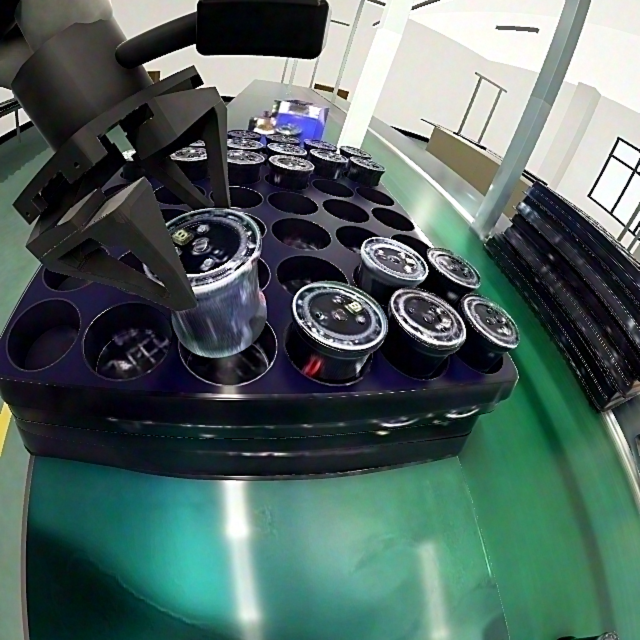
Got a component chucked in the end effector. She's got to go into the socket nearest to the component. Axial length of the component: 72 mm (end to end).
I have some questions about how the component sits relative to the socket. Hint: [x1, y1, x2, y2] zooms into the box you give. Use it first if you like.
[110, 180, 370, 440]
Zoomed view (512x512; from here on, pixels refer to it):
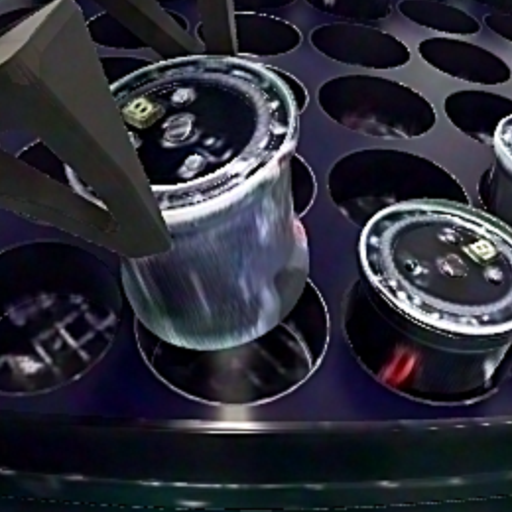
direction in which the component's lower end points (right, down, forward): [-0.08, 0.59, 0.81]
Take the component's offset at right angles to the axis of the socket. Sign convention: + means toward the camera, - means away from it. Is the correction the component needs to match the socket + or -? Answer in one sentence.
The correction is +.
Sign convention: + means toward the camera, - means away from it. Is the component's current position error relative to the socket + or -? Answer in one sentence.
The error is -.
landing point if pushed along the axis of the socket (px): (217, 287)
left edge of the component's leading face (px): (129, 278)
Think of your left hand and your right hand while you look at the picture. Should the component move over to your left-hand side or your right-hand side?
It should move over to the right-hand side.
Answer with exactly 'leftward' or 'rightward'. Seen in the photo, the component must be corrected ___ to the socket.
rightward
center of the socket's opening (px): (231, 319)
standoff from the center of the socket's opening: 10 mm
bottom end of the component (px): (217, 270)
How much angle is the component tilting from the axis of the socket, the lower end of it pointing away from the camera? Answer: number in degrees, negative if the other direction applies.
7
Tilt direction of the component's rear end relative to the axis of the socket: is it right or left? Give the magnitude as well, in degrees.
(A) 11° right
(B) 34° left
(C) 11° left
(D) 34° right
C
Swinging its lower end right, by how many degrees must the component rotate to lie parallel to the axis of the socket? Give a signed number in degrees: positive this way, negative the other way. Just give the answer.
-11
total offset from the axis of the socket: 17 mm
